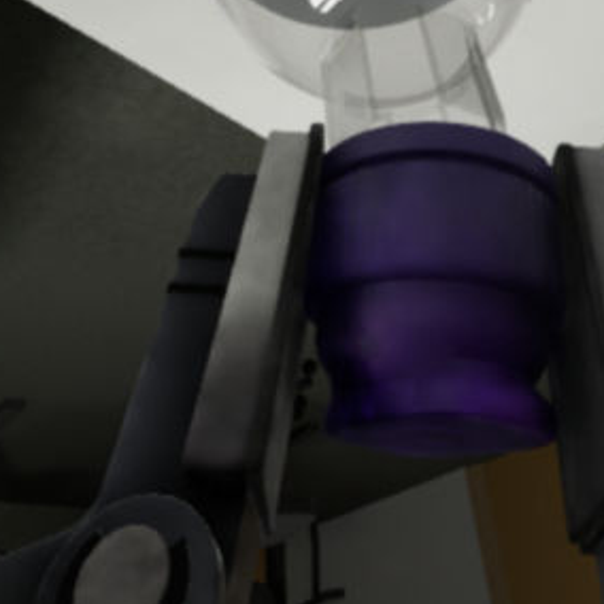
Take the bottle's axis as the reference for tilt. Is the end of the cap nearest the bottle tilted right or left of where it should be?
right
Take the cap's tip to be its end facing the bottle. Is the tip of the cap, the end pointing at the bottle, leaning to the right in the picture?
Yes
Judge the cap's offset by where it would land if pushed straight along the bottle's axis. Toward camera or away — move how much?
3.6 mm away from the camera.
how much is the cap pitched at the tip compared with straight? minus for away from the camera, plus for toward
+4°
